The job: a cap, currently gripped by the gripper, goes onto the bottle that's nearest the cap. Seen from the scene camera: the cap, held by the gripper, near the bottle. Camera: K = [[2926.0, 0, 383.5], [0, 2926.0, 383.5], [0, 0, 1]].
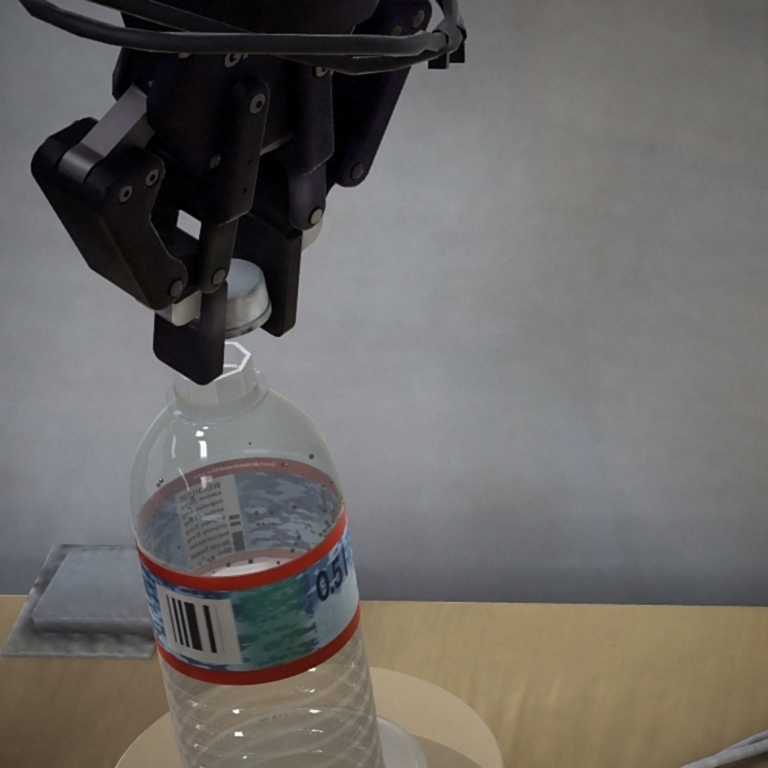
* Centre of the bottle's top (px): (211, 360)
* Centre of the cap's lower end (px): (222, 316)
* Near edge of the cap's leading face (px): (227, 339)
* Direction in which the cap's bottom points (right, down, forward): [0.12, 0.85, 0.51]
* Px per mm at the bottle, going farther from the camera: 1.7
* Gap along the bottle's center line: 13.6 mm
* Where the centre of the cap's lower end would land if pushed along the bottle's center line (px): (229, 355)
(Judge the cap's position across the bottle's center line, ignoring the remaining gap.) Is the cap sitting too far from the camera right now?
Yes
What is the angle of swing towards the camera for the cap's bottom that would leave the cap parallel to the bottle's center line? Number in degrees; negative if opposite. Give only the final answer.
-0.6
